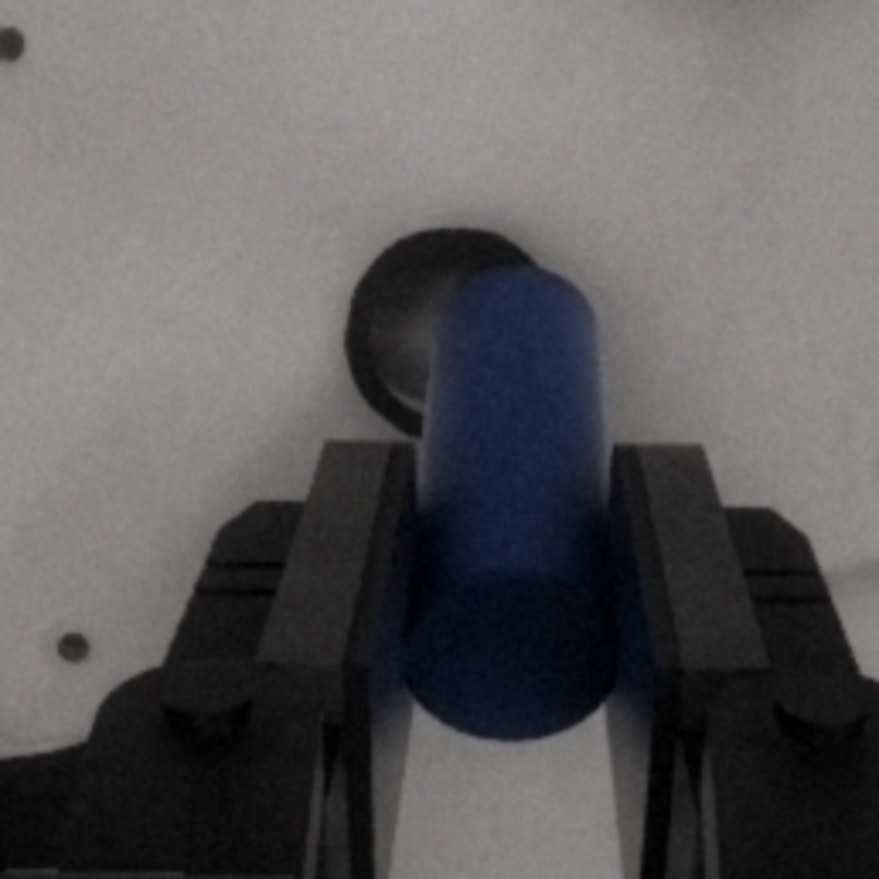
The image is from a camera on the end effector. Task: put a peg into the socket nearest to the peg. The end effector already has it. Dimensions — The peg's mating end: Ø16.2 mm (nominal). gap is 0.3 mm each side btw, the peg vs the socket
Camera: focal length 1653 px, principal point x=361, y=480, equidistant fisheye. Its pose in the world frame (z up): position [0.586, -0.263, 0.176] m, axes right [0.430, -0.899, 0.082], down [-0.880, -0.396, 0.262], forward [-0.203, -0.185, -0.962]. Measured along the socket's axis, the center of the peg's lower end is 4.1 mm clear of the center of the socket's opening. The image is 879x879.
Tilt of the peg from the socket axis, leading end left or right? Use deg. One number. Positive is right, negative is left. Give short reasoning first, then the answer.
Leading end at x=516, y=337
30 mm back along its center line: x=513, y=507
If it were straight, that would be at x=581, y=405
The difference has a component of 61.1 px left
At about 12.15 px/mm, that's 61.1 / 12.15 = 5.0 mm
Its rear end leans asin(5.0 / 30) = 10° that way, so its leading end points right
So: 10
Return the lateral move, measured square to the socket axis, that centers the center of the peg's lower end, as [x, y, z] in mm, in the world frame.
[-2.9, 4.5, 0.0]
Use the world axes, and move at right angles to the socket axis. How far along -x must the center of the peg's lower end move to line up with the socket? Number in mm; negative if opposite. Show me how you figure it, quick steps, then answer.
Move right ≈ -5.3 mm, along [0.43, -0.90, 0.00]
Move down in the image ≈ 0.7 mm, along [-0.90, -0.43, 0.00]
x: -5.3 × 0.43 + 0.7 × -0.9 = -2.9 mm
So: 2.9
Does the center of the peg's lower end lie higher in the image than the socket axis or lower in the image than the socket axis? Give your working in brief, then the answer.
Leading end at x=516, y=337, socket at x=456, y=337
Gap along the axis ≈ 4.1 mm
Pushed straight in, it lands at x=509, y=330
Its miss has a component of 6.7 px up in the image
Scale that way ≈ 9.89 px/mm
Offset = 6.7 / 9.89 = 0.7 mm
So: Higher
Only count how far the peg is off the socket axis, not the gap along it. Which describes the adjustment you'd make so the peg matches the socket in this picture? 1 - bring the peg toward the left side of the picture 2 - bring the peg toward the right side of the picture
1
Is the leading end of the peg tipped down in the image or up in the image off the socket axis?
Up
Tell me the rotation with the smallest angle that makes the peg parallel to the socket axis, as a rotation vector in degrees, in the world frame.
[1, 20, 0]
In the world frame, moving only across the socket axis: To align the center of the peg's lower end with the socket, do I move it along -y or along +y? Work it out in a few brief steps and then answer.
Move right ≈ -5.3 mm, along [0.43, -0.90, 0.00]
Move down in the image ≈ 0.7 mm, along [-0.90, -0.43, 0.00]
y: -5.3 × -0.9 + 0.7 × -0.43 = 4.5 mm
So: +y
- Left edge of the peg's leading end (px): x=433, y=332
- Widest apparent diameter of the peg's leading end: 166 px
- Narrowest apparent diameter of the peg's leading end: 147 px
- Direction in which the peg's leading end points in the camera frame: [0.09, -0.54, 0.84]
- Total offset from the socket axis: 5.4 mm
